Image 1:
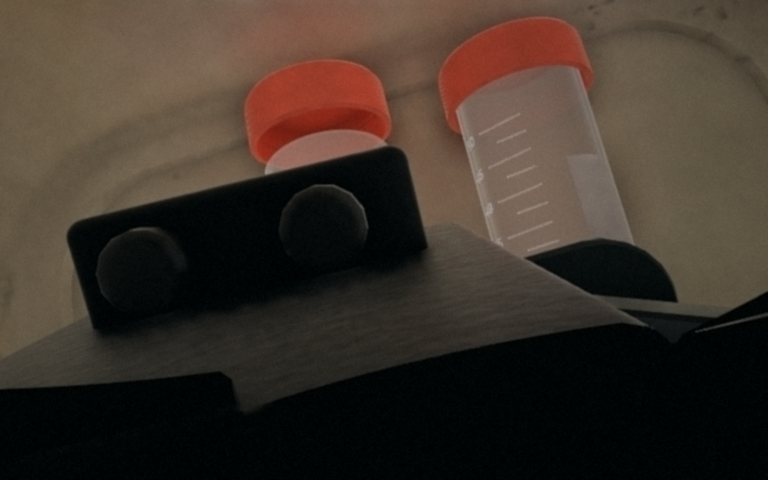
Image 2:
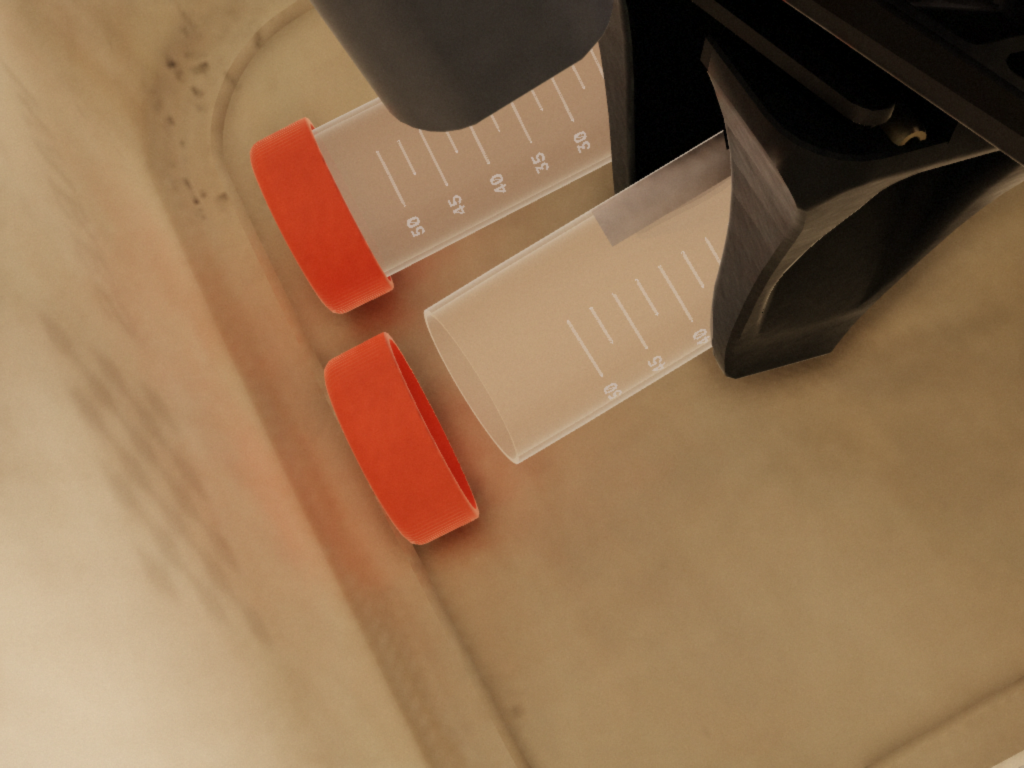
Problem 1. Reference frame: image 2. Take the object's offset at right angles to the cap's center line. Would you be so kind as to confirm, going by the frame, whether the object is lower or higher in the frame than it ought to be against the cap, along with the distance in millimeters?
Higher, 2.6 mm
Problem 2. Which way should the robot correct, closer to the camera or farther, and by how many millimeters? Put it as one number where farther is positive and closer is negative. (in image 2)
+2.9 mm
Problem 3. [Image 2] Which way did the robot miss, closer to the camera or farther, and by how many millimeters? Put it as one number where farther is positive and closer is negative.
-2.9 mm
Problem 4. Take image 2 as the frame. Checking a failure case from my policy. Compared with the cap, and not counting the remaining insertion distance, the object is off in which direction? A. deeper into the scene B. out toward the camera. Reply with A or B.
B
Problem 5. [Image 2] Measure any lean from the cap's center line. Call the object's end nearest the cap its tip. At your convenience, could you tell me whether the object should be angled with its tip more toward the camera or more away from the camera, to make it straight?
Toward
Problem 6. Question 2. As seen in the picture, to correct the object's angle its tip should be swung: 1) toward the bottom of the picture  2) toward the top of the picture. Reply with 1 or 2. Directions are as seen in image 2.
2
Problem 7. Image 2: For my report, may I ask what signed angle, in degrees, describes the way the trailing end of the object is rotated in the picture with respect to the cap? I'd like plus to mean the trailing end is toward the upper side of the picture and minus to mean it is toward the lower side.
+4°
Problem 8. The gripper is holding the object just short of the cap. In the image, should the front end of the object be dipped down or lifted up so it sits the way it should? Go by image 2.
up
